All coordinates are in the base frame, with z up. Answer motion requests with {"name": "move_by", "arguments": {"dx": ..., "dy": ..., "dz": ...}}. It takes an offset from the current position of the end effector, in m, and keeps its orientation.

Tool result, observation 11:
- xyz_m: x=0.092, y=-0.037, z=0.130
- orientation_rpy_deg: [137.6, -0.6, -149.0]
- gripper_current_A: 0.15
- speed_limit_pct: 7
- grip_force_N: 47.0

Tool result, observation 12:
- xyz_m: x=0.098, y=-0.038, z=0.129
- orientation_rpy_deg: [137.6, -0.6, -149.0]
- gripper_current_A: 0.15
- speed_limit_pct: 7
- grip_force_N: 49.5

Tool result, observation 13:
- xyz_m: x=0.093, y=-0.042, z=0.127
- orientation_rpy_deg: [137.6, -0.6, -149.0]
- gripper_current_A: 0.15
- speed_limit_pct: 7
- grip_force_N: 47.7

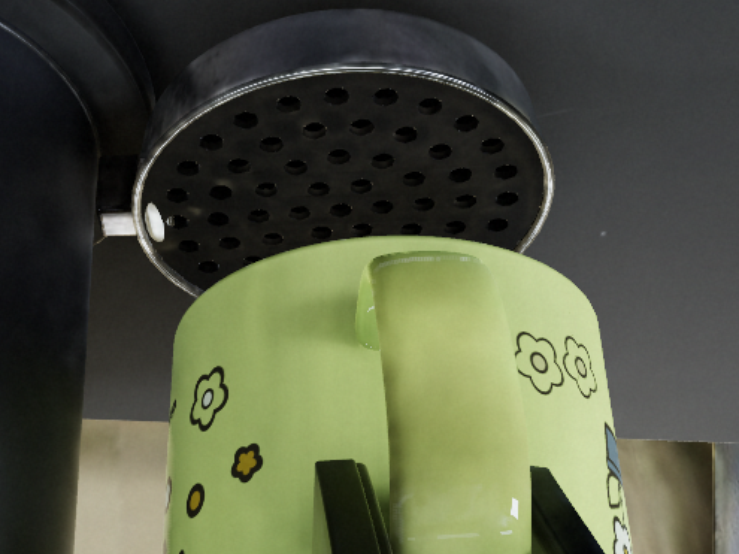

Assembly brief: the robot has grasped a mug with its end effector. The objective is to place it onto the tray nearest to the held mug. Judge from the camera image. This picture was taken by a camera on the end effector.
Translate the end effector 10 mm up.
{"name": "move_by", "arguments": {"dx": 0.000, "dy": 0.000, "dz": 0.010}}

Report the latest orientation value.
[137.6, -0.6, -149.0]

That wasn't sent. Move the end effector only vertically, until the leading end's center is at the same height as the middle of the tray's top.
{"name": "move_by", "arguments": {"dx": 0.000, "dy": 0.000, "dz": -0.033}}
